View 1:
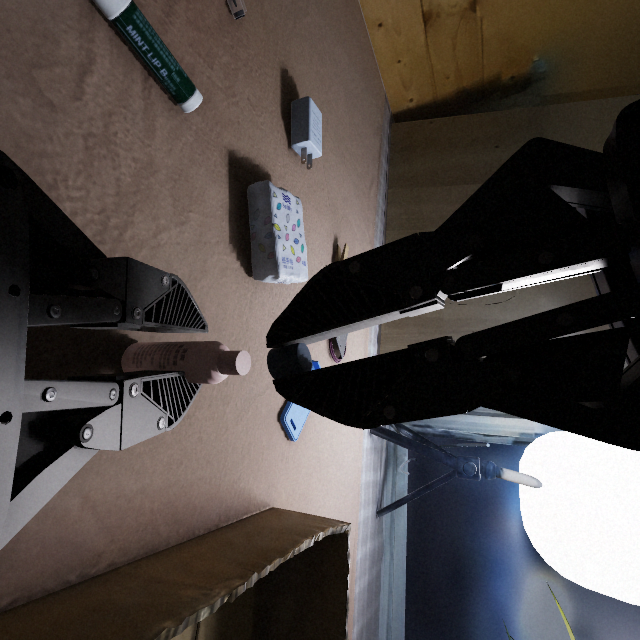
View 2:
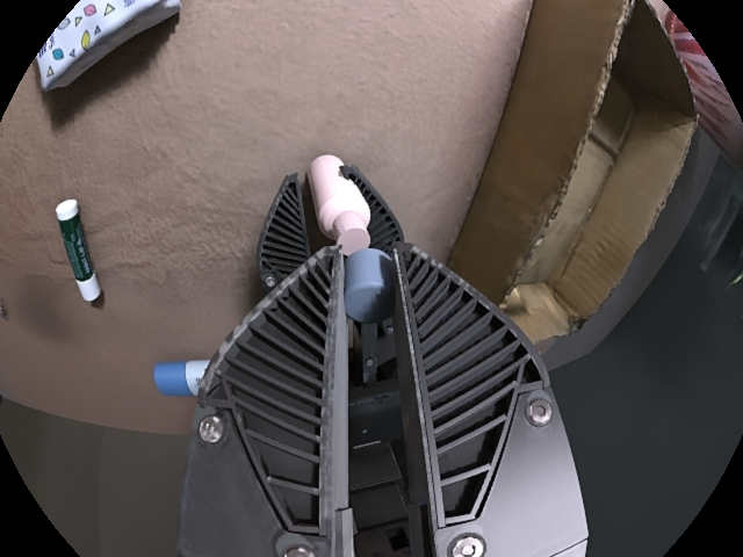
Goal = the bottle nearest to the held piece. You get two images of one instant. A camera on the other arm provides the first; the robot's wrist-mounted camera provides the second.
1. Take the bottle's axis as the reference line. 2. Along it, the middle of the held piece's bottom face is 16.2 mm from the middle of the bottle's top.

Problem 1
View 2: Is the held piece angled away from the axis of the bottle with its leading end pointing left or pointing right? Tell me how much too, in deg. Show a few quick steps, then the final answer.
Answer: Leading end at (368, 268)
10 mm back along its center line: (369, 292)
If it were straight, that would be at (377, 292)
The difference has a component of 7.8 px left
At about 3.78 px/mm, that's 7.8 / 3.78 = 2.1 mm
Its tail end leans asin(2.1 / 10) = 12° that way, so its leading end points right
So: Right, 12 degrees
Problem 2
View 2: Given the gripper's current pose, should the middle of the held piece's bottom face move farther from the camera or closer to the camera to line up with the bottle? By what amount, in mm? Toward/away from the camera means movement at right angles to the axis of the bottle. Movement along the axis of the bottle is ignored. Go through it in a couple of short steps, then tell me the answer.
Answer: View 2: leading end at (368, 268), bottle at (354, 242)
View 1: leading end at (275, 364), bottle at (243, 362)
Let g be the gap along the axis, d the offset away from view 2's camera, and s the offset to the right in view 2
s ≈ 1.2 mm
In view 2 it looks 8.4 mm out along the axis: 0.6 g + 0.8 d - 0.01 s = 8.4
In view 1 it looks 14.0 mm out along the axis: 0.79 g - 0.58 d + 0.19 s = 14.0
Solving: g = 16.2 mm, d = -1.7 mm
So: Farther, 1.7 mm
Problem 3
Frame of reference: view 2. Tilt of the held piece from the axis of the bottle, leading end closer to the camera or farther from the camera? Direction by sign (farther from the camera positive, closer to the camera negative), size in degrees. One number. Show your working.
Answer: Leading end at (368, 268)
10 mm back along its center line: (369, 292)
If it were straight, that would be at (377, 292)
The difference has a component of 2.2 px closer to the camera
At about 2.54 px/mm, that's 2.2 / 2.54 = 0.9 mm
Its tail end leans asin(0.9 / 10) = 5° that way, so its leading end points farther from the camera
So: 5
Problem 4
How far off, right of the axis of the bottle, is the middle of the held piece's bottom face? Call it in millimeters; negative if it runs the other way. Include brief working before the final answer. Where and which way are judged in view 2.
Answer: Leading end at (368, 268), bottle at (354, 242)
Gap along the axis ≈ 16.2 mm
Pushed straight on, it lands at (356, 237)
Its miss has a component of 3.6 px right
Scale that way ≈ 2.98 px/mm
Offset = 3.6 / 2.98 = 1.2 mm
So: 1.2
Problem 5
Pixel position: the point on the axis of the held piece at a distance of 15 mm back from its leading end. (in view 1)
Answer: (304, 357)
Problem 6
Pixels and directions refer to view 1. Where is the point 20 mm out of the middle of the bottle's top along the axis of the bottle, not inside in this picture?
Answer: (280, 363)
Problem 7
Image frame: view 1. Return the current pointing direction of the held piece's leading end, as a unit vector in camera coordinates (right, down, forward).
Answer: [-0.89, 0.26, 0.37]
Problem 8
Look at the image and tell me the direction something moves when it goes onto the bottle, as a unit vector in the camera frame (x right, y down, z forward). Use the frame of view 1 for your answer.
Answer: [-0.90, 0.04, 0.43]
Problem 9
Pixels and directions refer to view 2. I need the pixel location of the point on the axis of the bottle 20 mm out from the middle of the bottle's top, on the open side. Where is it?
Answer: (369, 282)
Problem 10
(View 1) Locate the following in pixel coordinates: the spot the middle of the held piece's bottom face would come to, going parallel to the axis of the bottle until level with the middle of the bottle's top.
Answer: (246, 364)
